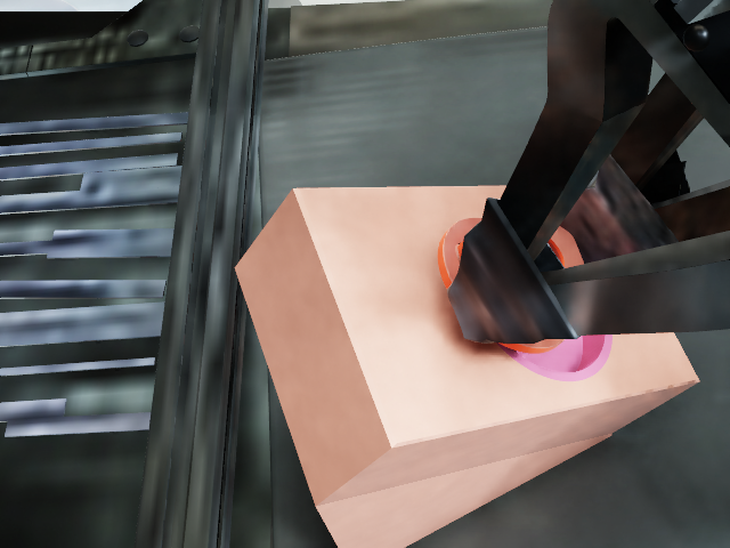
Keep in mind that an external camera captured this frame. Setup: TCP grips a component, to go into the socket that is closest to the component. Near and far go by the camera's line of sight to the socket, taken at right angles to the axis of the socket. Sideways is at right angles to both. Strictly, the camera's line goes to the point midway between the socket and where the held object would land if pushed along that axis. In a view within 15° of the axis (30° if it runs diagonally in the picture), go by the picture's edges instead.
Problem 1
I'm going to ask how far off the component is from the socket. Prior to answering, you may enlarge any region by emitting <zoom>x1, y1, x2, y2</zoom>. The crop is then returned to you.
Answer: <zoom>310, 128, 730, 548</zoom>
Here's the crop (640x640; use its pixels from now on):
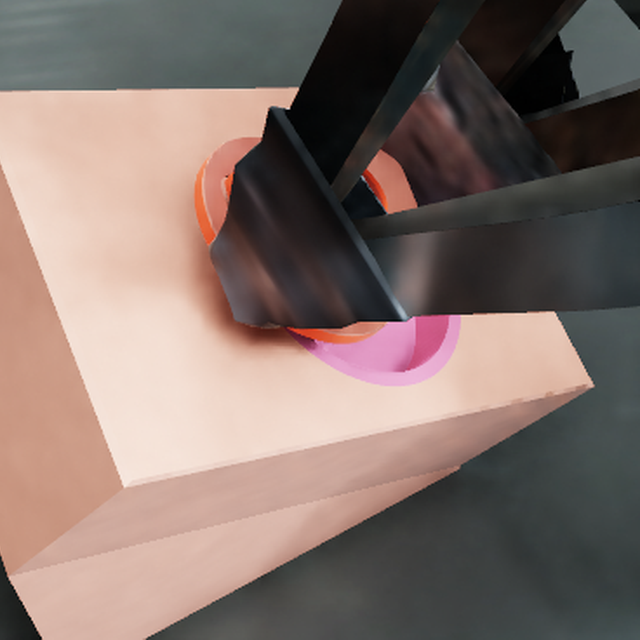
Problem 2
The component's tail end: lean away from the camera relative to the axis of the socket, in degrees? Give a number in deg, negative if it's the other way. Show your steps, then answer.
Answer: Leading end at (292, 243)
10 mm back along its center line: (335, 201)
If it were straight, that would be at (335, 206)
The difference has a component of 4.2 px away from the camera
At about 4.54 px/mm, that's 4.2 / 4.54 = 0.9 mm
Its tail end leans asin(0.9 / 10) = 5° that way, so its leading end points toward the camera
Answer: 5
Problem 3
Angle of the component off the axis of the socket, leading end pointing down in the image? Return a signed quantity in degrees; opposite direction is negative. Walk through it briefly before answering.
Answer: Leading end at (292, 243)
10 mm back along its center line: (335, 201)
If it were straight, that would be at (335, 206)
The difference has a component of 3.2 px up in the image
At about 7.31 px/mm, that's 3.2 / 7.31 = 0.4 mm
Its tail end leans asin(0.4 / 10) = 2° that way, so its leading end points down in the image
Answer: 2
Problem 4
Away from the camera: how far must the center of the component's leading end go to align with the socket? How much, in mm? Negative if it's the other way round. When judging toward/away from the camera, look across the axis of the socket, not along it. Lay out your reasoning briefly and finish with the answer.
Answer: Leading end at (292, 243), socket at (350, 259)
Gap along the axis ≈ 6.1 mm
Pushed straight in, it lands at (268, 264)
Its miss has a component of 65.3 px toward the camera
Scale that way ≈ 4.38 px/mm
Offset = 65.3 / 4.38 = 14.9 mm
Answer: 14.9
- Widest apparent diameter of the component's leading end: 242 px
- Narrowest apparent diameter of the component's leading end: 139 px
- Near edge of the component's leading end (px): (234, 289)
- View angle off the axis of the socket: 51 deg
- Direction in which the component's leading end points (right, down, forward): [-0.50, 0.58, 0.64]
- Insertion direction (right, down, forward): [-0.48, 0.51, 0.72]
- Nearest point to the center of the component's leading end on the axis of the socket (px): (375, 238)
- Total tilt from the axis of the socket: 6 deg
